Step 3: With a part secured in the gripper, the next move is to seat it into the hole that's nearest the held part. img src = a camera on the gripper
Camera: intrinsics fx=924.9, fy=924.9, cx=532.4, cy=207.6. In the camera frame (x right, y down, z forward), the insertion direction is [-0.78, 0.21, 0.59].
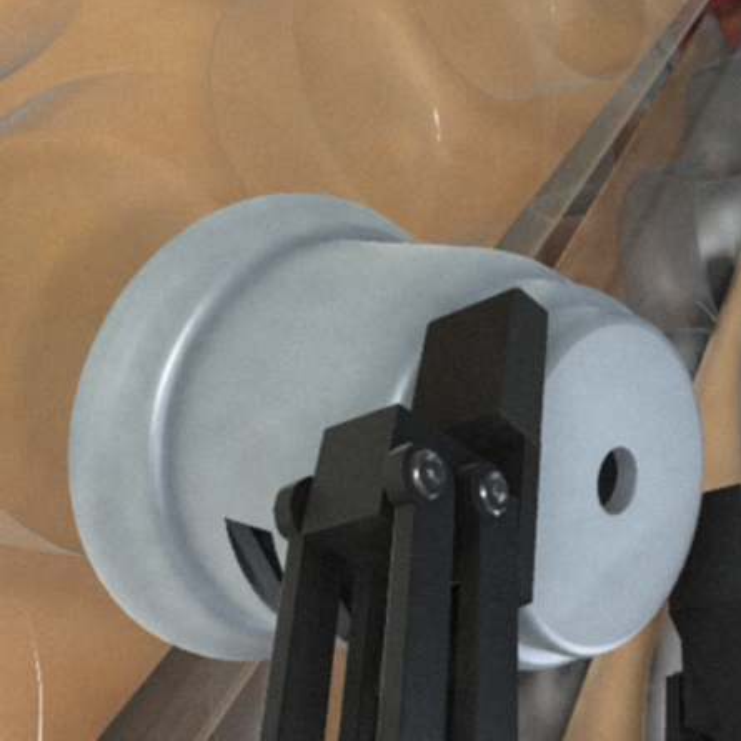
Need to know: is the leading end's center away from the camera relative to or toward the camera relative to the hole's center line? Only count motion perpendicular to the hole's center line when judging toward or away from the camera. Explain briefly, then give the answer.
Leading end at [297, 416], hole at [192, 304]
Gap along the axis ≈ 12.5 mm
Pushed straight in, it lands at [260, 420]
Its miss has a component of 51.0 px away from the camera
Scale that way ≈ 4.16 px/mm
Offset = 51.0 / 4.16 = 12.3 mm
Answer: away
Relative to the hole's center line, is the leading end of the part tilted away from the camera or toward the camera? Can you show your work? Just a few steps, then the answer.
Leading end at [297, 416]
50 mm back along its center line: [466, 450]
If it were straight, that would be at [479, 395]
The difference has a component of 18.7 px toward the camera
At about 3.95 px/mm, that's 18.7 / 3.95 = 4.7 mm
Its tail end leans asin(4.7 / 50) = 5° that way, so its leading end points away from the camera
Answer: away
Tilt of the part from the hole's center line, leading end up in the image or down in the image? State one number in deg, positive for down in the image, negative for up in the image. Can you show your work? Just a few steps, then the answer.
Leading end at [297, 416]
50 mm back along its center line: [466, 450]
If it were straight, that would be at [479, 395]
The difference has a component of 49.2 px down in the image
At about 5.91 px/mm, that's 49.2 / 5.91 = 8.3 mm
Its tail end leans asin(8.3 / 50) = 10° that way, so its leading end points up in the image
Answer: -10
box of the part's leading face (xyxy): [64, 194, 460, 656]
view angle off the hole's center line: 33 degrees
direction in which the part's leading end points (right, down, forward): [-0.74, 0.04, 0.67]
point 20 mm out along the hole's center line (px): [251, 289]
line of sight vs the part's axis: 35 degrees
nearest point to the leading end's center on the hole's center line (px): [228, 295]
